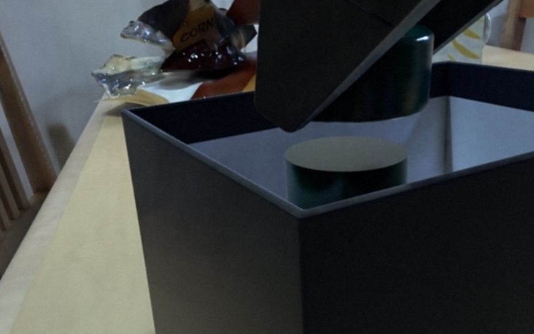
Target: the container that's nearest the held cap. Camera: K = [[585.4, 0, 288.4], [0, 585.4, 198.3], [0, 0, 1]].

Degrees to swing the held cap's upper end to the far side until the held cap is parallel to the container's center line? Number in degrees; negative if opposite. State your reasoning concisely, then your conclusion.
If it were straight, the held cap would be seen about 78° from end-on
It's seen about 79° from end-on
Its upper end leans 79 - 78 = 1° to the far side, so its leading end points to the near side
Answer: -1

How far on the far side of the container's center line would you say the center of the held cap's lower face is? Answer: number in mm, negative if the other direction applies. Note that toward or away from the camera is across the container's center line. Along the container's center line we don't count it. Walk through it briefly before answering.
Leading end at (343, 104), container at (345, 152)
Gap along the axis ≈ 12.7 mm
Pushed straight on, it lands at (343, 156)
Its miss has a component of 4.2 px to the near side
Scale that way ≈ 1.15 px/mm
Offset = 4.2 / 1.15 = 3.7 mm
Answer: -3.7

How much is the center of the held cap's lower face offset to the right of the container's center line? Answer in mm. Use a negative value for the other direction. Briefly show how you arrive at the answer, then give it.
Leading end at (343, 104), container at (345, 152)
Gap along the axis ≈ 12.7 mm
Pushed straight on, it lands at (343, 156)
Its miss has a component of 2.0 px left
Scale that way ≈ 4.05 px/mm
Offset = 2.0 / 4.05 = 0.5 mm
Answer: -0.5

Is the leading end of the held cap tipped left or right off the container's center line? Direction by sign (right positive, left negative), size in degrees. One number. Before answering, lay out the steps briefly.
Leading end at (343, 104)
10 mm back along its center line: (343, 62)
If it were straight, that would be at (342, 62)
The difference has a component of 0.9 px right
At about 4.33 px/mm, that's 0.9 / 4.33 = 0.2 mm
Its upper end leans asin(0.2 / 10) = 1° that way, so its leading end points left
Answer: -1

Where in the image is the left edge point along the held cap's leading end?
(260, 105)

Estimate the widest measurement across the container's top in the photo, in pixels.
125 px

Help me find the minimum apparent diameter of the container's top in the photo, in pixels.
35 px

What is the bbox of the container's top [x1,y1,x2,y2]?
[284, 136, 408, 171]

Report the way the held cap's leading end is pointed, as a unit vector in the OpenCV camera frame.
[0.02, 0.94, 0.35]

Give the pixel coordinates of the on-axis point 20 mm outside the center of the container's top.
(345, 71)
